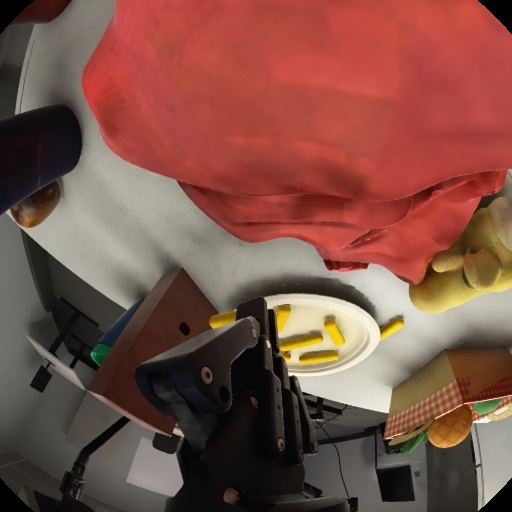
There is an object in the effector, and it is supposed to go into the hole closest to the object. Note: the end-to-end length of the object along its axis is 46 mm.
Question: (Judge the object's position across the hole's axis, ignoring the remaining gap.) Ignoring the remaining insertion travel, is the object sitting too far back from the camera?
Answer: No.

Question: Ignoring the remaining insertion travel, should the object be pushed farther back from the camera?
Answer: Yes.

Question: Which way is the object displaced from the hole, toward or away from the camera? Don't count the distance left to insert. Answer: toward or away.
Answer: toward
